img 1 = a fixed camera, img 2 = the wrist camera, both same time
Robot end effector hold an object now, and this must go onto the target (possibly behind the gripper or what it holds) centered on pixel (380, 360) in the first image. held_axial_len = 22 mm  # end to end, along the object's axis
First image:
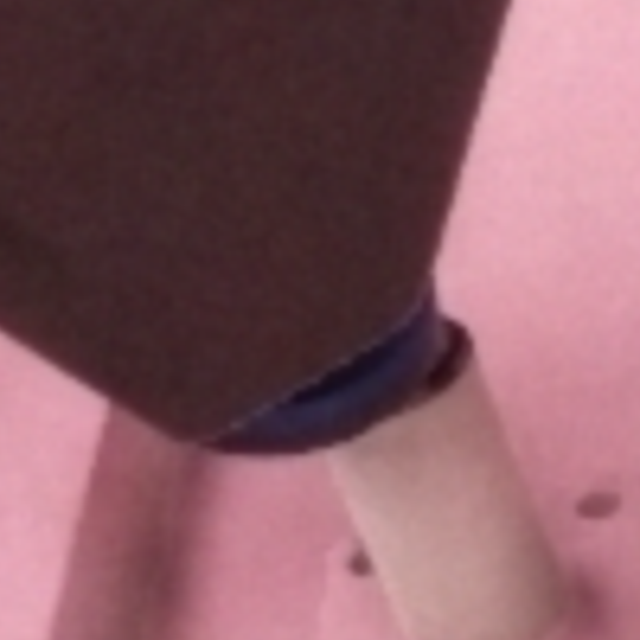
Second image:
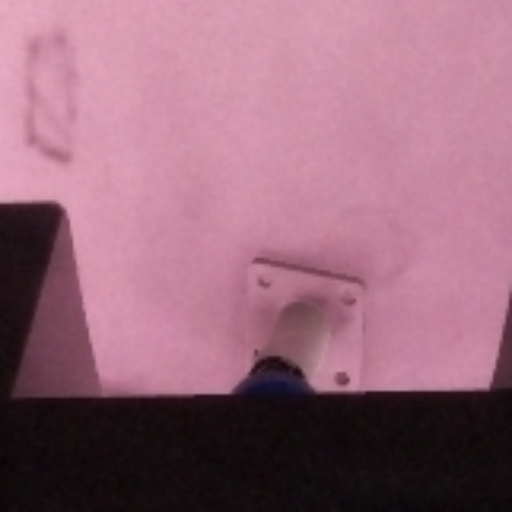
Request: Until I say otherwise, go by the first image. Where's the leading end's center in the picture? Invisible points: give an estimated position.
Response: x=286, y=347

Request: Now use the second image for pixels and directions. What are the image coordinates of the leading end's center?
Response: x=274, y=424

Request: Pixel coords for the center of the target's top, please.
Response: x=278, y=388

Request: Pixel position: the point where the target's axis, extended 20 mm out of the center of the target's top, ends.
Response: x=238, y=484

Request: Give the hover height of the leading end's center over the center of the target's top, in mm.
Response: 2.2 mm

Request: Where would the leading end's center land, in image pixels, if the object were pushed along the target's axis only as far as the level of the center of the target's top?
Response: x=277, y=415

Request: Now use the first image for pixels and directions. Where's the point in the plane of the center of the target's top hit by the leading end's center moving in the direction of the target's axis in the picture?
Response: x=302, y=385

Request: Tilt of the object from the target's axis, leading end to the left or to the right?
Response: left

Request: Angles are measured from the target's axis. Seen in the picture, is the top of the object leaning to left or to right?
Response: right

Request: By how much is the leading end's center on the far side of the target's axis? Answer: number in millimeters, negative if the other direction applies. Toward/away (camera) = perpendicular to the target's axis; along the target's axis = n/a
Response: 0.7

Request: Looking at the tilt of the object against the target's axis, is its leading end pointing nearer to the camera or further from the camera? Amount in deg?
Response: further, 17 deg

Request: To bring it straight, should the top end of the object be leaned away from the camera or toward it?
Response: Lean it 17 degrees away from the camera.

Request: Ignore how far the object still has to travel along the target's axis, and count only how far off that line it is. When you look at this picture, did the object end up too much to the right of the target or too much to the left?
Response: left

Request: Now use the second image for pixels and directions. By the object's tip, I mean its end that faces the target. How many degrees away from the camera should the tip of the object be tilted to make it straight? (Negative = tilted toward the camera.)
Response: -15°
